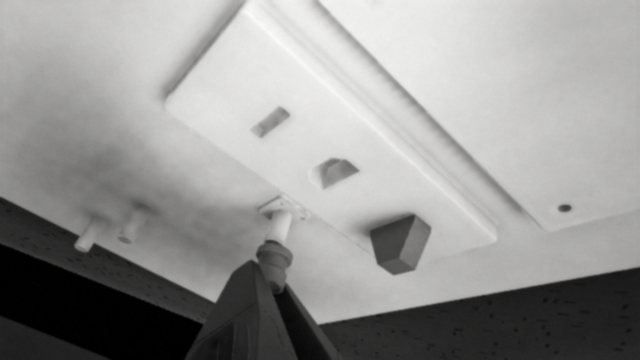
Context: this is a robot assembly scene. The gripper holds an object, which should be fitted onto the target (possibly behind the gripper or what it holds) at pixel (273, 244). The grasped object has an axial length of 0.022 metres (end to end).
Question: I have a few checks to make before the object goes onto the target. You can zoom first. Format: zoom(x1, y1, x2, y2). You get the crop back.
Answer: zoom(220, 210, 320, 310)
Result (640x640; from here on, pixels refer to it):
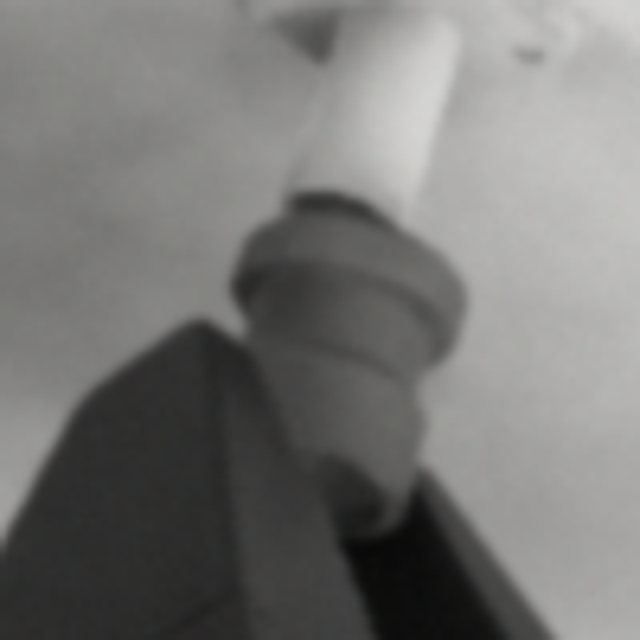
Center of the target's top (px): x=340, y=222
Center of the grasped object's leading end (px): x=356, y=272
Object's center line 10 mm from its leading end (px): x=315, y=415
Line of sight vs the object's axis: 62°
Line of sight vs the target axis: 63°
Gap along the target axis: 4.0 mm
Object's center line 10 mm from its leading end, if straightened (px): x=311, y=415
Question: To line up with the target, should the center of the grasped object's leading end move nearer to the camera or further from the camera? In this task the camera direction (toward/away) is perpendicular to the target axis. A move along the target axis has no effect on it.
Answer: Further
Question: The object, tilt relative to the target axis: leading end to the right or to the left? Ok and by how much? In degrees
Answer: 1° left
